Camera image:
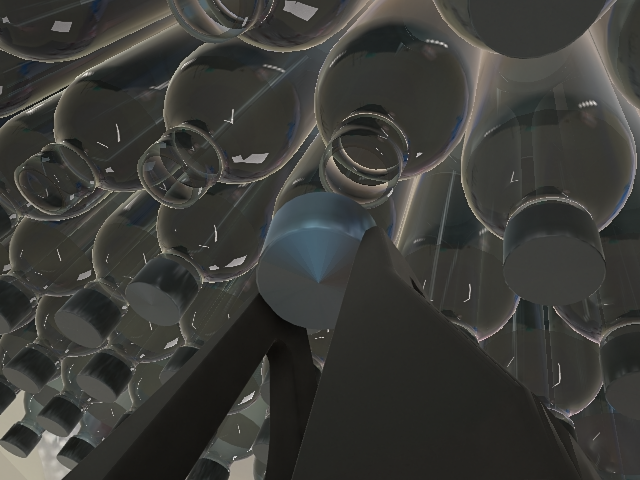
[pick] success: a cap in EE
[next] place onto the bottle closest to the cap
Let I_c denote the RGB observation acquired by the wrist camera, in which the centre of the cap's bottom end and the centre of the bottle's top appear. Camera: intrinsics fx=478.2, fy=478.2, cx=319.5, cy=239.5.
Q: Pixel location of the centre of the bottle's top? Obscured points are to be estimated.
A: [356, 176]
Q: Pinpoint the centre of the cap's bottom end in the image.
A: [323, 242]
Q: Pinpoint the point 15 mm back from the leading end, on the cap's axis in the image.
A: [319, 277]
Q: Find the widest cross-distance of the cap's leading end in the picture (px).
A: 112 px
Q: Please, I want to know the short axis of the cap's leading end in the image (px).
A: 95 px
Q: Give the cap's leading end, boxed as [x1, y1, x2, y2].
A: [267, 191, 380, 288]
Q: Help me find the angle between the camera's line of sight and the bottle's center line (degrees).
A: 33.6°
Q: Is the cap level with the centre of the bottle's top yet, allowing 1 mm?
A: no
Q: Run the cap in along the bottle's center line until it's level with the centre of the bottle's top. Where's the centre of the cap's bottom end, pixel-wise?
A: [358, 170]
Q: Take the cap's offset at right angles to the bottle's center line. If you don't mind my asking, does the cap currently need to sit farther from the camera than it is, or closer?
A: farther
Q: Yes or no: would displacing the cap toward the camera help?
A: No
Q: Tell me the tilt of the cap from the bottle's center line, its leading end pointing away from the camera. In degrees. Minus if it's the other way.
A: +12.2
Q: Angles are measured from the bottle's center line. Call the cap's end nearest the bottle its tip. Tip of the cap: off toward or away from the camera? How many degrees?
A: Away, 12.2°
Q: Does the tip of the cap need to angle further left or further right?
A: Further right
